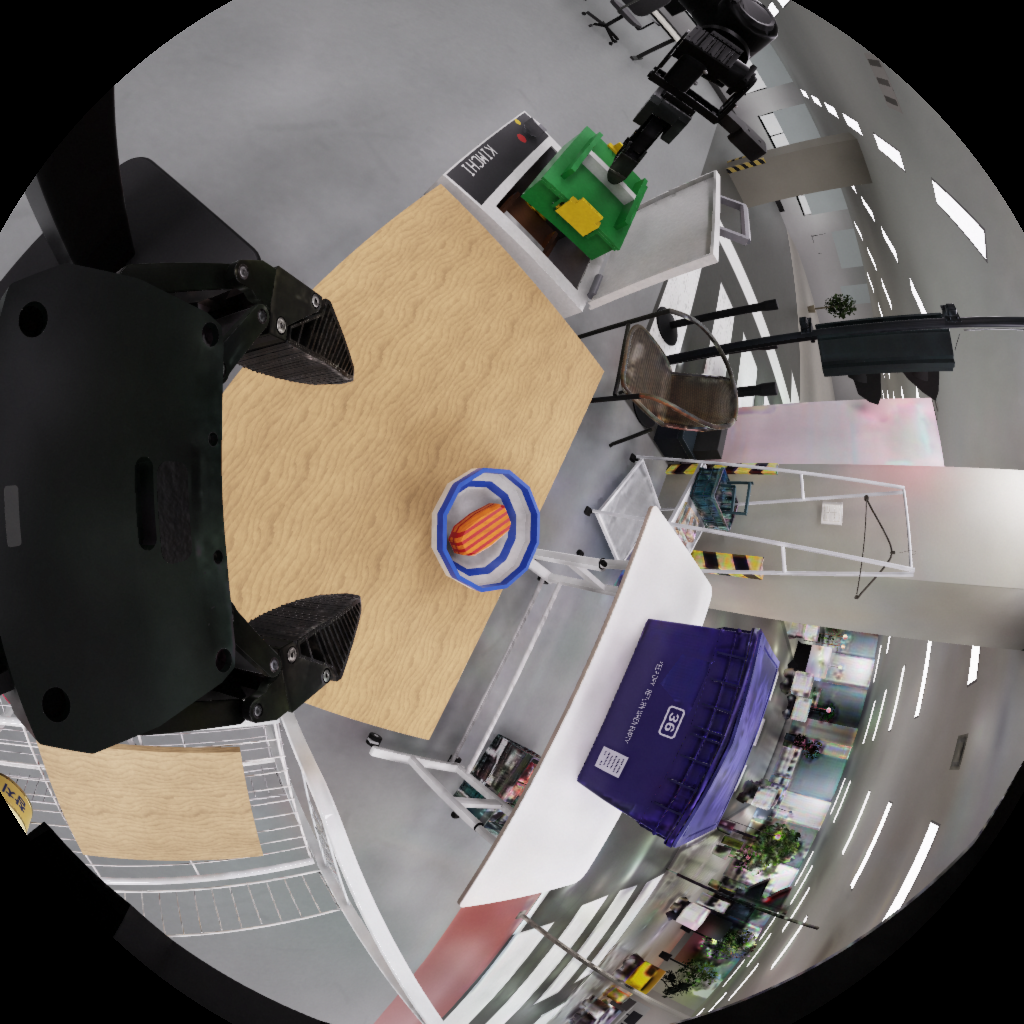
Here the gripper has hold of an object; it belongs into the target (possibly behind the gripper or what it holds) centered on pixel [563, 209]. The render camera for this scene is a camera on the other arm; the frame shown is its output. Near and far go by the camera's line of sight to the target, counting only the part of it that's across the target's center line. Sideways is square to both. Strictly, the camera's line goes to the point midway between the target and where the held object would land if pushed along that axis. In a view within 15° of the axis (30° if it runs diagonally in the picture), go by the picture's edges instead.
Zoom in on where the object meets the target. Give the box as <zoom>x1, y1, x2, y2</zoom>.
<zoom>400, 40, 710, 350</zoom>
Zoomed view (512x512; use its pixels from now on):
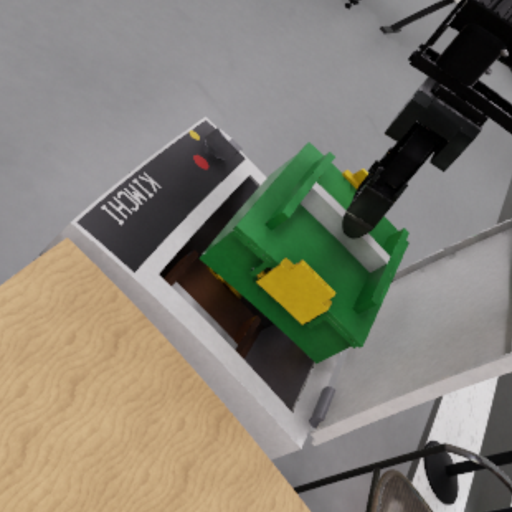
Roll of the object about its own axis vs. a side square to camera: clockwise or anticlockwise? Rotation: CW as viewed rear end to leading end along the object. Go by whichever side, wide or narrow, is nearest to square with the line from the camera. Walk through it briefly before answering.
Across its leading end, its midline runs from (237, 211) to (343, 310)
Square to the camera, that would run from (244, 206) to (338, 317)
So it's rolled about 13° anticlockwise
Final answer: Anticlockwise
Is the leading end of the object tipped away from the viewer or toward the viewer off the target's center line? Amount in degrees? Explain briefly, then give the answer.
If it were straight, the object would be seen about 62° from end-on
It's seen about 56° from end-on
Its rear end leans 62 - 56 = 6° toward the viewer, so its leading end points away from the viewer
Final answer: 6 degrees away
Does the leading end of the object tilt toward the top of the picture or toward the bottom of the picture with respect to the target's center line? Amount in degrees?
4 degrees down
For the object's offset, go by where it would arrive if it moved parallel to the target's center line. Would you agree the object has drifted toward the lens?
No
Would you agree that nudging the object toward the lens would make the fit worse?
No
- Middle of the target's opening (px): (270, 279)
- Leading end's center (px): (292, 260)
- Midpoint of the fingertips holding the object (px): (345, 233)
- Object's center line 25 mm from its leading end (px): (309, 249)
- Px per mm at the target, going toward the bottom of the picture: 1.0
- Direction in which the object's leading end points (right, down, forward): [-0.54, -0.08, 0.84]
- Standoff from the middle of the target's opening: 21.4 mm
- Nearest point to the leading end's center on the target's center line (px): (287, 270)
